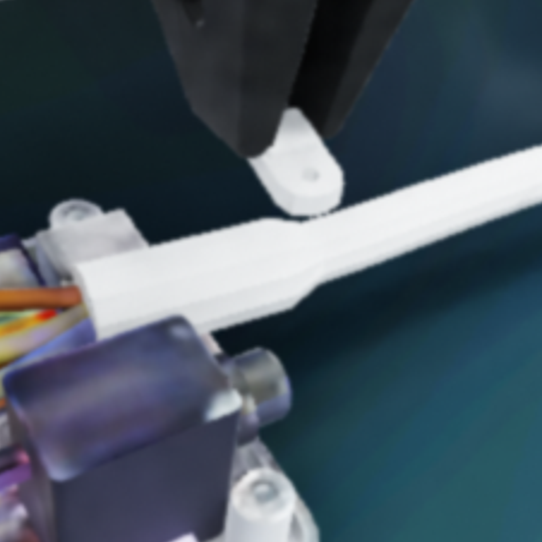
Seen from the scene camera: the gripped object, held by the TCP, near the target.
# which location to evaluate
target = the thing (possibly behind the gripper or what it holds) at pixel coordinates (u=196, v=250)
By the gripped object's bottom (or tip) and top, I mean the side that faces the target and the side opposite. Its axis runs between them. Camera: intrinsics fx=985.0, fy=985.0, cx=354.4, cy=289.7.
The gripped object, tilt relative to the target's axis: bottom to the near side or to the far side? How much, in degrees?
far side, 1°
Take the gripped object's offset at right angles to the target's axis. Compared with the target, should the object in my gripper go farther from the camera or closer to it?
It should go closer to the camera.
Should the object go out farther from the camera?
No
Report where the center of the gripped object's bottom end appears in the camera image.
(279, 156)
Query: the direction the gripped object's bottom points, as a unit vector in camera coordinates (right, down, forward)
[-0.17, 0.68, 0.72]
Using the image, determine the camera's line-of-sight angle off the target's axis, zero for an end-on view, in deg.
46°
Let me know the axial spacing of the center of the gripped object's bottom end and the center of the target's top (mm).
10 mm
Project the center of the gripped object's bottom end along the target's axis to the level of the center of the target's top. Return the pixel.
(271, 220)
